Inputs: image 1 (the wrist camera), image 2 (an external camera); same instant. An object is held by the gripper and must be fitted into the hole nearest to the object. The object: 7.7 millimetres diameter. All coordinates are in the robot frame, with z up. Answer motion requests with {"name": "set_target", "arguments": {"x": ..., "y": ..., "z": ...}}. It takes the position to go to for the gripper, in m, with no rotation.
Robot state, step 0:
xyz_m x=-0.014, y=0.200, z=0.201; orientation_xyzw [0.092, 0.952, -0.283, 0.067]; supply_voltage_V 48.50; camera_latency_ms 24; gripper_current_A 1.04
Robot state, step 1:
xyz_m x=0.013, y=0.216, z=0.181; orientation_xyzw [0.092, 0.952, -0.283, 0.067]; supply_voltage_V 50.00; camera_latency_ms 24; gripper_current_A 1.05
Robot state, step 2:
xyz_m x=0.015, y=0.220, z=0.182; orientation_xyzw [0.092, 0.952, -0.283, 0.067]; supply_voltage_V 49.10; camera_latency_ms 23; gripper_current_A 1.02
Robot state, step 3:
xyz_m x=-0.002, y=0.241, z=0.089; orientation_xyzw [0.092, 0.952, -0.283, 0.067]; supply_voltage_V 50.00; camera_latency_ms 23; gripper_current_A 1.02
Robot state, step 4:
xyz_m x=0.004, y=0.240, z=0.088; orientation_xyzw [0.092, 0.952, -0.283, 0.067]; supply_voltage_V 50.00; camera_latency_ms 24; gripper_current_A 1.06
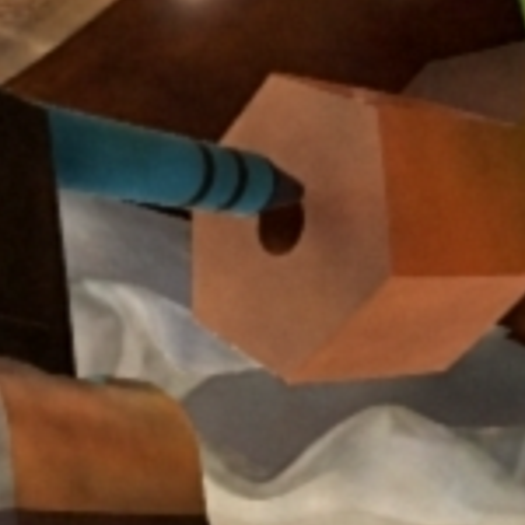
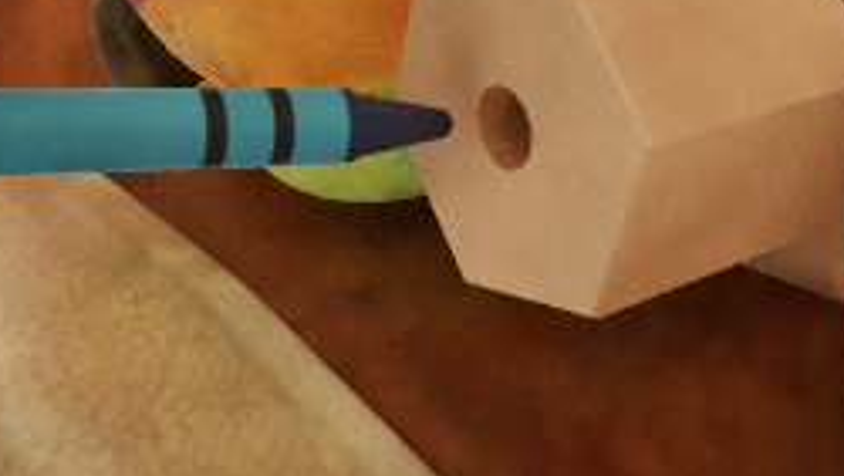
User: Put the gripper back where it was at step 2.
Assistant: {"name": "set_target", "arguments": {"x": 0.015, "y": 0.220, "z": 0.182}}
